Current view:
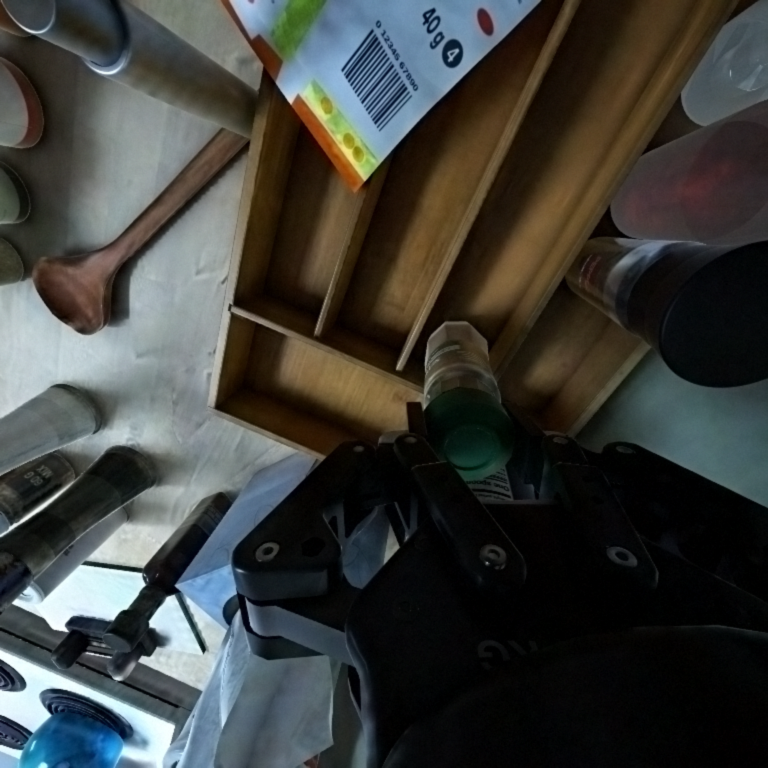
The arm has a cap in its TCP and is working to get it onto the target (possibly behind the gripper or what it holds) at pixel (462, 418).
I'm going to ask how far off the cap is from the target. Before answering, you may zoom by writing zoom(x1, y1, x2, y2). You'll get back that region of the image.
zoom(410, 360, 550, 500)
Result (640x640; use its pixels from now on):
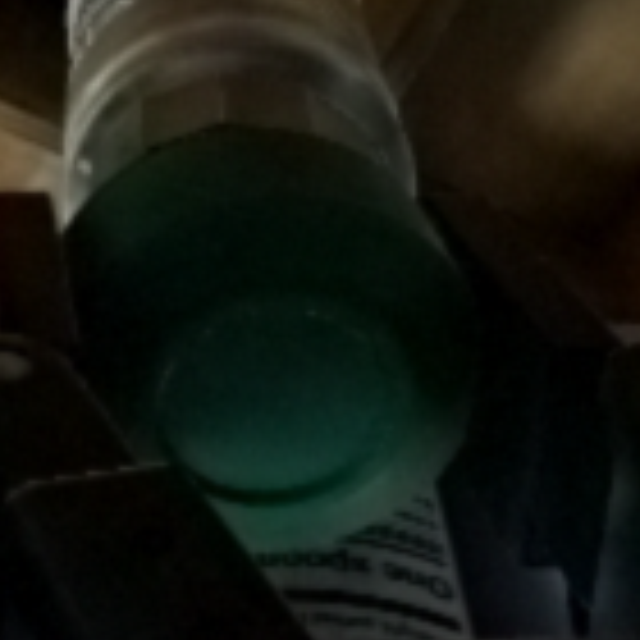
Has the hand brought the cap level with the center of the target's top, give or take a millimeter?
no
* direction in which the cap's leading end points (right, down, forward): [0.03, -0.44, 0.90]
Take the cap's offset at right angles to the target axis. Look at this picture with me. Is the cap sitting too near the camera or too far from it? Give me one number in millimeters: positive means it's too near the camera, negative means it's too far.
+2.0 mm
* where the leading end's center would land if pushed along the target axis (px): [234, 250]
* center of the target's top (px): [239, 266]
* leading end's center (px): [238, 300]
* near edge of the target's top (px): [225, 121]
